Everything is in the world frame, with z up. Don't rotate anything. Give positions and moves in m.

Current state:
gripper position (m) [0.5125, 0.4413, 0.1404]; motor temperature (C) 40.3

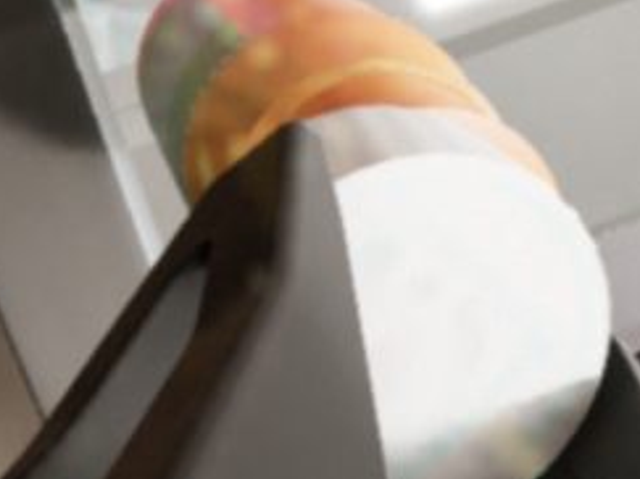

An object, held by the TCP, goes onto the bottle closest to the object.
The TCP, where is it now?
[0.5125, 0.4413, 0.1404]

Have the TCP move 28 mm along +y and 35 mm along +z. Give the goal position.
[0.5125, 0.4693, 0.1754]

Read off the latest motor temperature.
40.3 C
